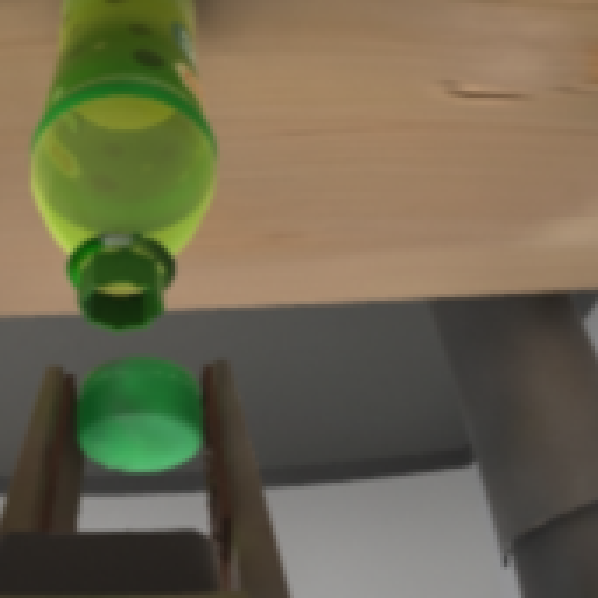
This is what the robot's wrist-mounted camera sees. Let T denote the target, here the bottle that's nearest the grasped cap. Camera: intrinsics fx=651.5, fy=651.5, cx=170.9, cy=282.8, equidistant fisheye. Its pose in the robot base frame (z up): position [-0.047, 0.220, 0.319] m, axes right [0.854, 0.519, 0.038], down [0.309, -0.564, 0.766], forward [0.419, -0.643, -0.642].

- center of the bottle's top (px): [121, 307]
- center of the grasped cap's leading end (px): [140, 392]
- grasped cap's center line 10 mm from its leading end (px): [140, 426]
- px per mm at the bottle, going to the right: 3.5
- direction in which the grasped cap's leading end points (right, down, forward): [-0.02, -0.73, 0.69]
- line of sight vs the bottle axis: 52°
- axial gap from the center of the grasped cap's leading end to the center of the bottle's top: 32.1 mm
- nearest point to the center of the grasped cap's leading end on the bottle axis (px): [120, 406]
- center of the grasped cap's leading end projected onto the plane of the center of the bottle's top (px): [139, 291]
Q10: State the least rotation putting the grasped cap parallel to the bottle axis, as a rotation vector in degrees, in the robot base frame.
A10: [2, 2, 0]
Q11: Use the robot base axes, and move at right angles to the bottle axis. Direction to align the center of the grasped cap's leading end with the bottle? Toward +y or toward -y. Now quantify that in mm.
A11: -y, 8.7 mm
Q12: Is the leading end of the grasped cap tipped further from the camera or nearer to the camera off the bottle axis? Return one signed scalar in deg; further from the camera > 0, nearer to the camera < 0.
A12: +3
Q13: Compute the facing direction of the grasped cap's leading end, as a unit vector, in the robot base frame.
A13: [0.04, -0.04, -1.00]
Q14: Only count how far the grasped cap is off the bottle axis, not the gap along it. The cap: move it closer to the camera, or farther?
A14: Farther
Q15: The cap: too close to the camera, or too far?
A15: Too close
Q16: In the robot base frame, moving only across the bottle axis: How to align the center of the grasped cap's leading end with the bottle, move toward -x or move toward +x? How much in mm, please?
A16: -x, 1.0 mm
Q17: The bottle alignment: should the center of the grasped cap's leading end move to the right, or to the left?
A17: left
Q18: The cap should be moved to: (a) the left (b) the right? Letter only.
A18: a
